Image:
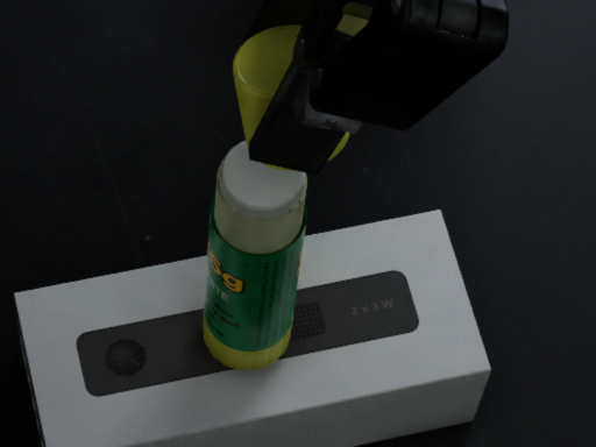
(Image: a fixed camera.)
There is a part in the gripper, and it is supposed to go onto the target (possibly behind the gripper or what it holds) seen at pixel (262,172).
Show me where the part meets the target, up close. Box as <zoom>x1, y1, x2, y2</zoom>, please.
<zoom>190, 40, 430, 280</zoom>
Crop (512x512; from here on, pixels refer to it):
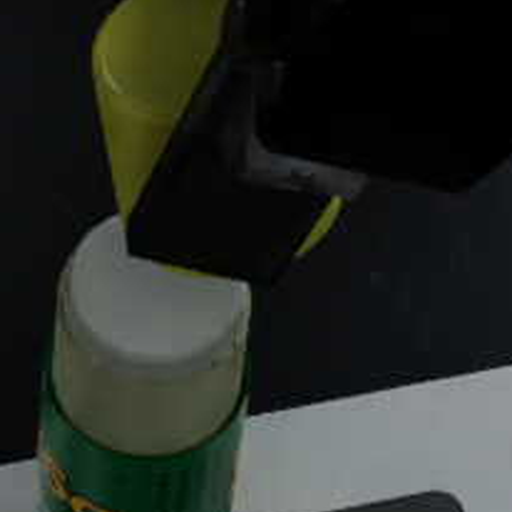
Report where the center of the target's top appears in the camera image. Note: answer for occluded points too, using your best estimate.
[155, 283]
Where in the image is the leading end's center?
[230, 198]
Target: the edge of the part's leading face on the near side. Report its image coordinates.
[216, 279]
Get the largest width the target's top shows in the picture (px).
181 px
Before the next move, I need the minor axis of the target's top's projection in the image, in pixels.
155 px
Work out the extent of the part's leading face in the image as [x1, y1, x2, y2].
[120, 120, 341, 279]
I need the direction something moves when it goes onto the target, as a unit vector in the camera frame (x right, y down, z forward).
[-0.06, 0.47, 0.88]
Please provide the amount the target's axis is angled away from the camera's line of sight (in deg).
30°
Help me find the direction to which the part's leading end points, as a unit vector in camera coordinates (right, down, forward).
[0.12, 0.67, 0.73]
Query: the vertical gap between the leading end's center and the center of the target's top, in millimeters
17.3 mm
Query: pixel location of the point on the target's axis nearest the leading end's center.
[162, 219]
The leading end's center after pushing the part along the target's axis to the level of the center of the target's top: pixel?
[222, 262]
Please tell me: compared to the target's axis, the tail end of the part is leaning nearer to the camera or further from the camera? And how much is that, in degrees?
Further, 13°
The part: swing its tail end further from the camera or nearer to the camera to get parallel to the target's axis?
Nearer
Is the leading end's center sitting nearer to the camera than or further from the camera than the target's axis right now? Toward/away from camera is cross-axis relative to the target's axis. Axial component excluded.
Further
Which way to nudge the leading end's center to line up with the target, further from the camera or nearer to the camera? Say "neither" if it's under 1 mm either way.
Nearer
